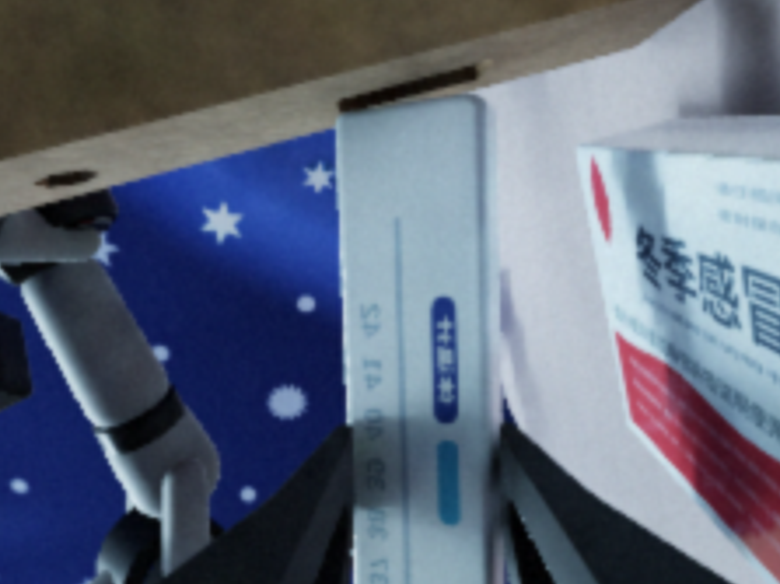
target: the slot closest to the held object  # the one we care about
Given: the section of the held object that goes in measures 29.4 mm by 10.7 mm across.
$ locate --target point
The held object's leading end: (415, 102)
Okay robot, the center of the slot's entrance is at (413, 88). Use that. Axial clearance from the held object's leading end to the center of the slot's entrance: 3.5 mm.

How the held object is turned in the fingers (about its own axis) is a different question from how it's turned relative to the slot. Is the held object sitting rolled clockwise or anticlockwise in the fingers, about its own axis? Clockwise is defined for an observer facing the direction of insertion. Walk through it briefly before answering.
Across its leading end, its midline runs from (350, 110) to (488, 94)
Square in the fingers, that would run from (342, 106) to (489, 99)
So it's rolled about 21° anticlockwise
=> anticlockwise

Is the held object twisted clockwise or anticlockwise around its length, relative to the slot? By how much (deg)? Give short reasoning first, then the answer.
Across its leading end, its midline runs from (350, 110) to (488, 94)
Matched to the slot, that would run from (342, 104) to (487, 101)
So it's rolled about 28° anticlockwise
=> anticlockwise, 28 degrees

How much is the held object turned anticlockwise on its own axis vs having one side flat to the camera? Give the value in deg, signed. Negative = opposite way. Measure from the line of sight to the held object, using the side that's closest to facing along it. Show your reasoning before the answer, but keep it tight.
Across its leading end, its midline runs from (350, 110) to (488, 94)
Square to the camera, that would run from (343, 106) to (489, 99)
So it's rolled about 20° anticlockwise
=> 20

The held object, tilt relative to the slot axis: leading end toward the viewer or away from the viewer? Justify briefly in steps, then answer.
If it were straight, the held object would be seen about 77° from end-on
It's seen about 80° from end-on
Its back end leans 80 - 77 = 3° away from the viewer, so its leading end points toward the viewer
=> toward

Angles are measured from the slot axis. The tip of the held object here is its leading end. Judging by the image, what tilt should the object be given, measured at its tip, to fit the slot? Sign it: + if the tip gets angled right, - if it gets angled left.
-14°

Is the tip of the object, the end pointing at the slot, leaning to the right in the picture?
Yes

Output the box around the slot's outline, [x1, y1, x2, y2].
[337, 60, 490, 112]

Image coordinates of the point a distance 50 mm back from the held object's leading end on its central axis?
(424, 364)

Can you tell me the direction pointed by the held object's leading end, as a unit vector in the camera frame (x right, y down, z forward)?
[-0.04, -0.99, -0.11]

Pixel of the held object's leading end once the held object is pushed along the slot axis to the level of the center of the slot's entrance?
(410, 84)

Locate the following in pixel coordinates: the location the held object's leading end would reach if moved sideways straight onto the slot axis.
(417, 106)
